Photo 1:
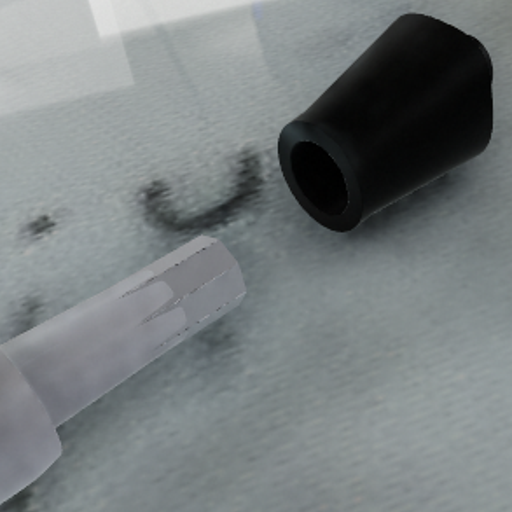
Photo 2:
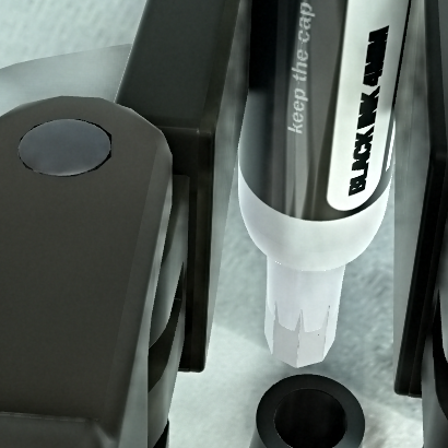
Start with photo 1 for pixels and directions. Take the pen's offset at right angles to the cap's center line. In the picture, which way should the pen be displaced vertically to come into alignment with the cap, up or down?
Up

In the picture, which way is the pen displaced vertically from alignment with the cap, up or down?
Down

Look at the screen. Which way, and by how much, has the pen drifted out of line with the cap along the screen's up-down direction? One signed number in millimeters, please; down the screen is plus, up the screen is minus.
+2 mm

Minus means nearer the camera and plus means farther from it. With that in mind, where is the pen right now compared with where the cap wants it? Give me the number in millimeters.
-3 mm

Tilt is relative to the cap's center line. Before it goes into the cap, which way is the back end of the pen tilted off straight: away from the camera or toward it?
The back end is tilted 7.5° toward the camera.

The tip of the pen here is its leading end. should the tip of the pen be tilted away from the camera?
no

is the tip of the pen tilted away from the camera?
yes

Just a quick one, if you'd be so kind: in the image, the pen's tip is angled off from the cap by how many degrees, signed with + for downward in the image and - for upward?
+5.3°

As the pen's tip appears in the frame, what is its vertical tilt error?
Tip tilted down

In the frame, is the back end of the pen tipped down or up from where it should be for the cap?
up
